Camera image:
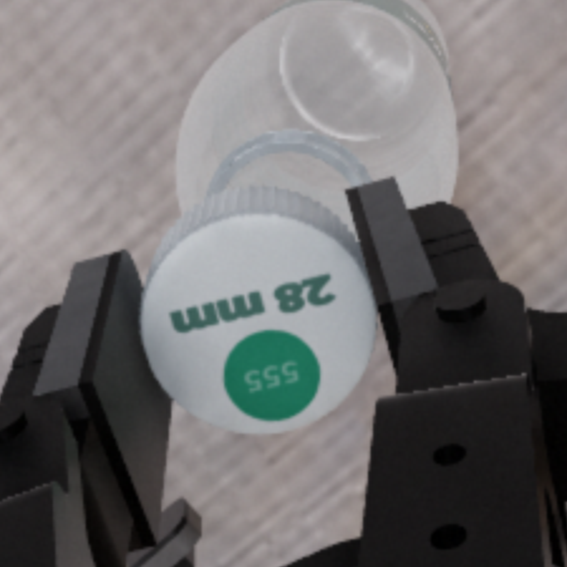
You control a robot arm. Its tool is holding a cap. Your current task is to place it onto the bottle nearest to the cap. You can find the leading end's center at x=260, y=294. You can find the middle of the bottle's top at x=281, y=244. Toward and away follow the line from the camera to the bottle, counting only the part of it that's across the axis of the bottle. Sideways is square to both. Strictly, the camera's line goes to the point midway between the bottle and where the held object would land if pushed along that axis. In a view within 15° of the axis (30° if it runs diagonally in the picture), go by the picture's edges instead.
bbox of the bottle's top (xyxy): [203, 167, 359, 319]
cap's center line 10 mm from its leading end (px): x=258, y=317
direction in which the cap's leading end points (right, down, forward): [-0.01, -0.24, 0.97]
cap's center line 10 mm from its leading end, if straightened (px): x=249, y=317
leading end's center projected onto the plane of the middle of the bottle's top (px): x=288, y=234

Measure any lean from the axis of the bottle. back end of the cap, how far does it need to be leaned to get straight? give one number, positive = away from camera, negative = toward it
+3°

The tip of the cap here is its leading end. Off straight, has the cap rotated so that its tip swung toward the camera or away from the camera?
Away from the camera

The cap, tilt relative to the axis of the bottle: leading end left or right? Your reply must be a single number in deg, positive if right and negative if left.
-6

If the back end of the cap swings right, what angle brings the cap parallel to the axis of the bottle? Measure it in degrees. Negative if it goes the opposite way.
-6

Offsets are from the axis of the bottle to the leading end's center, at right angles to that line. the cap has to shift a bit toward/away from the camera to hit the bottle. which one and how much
away, 2.1 mm
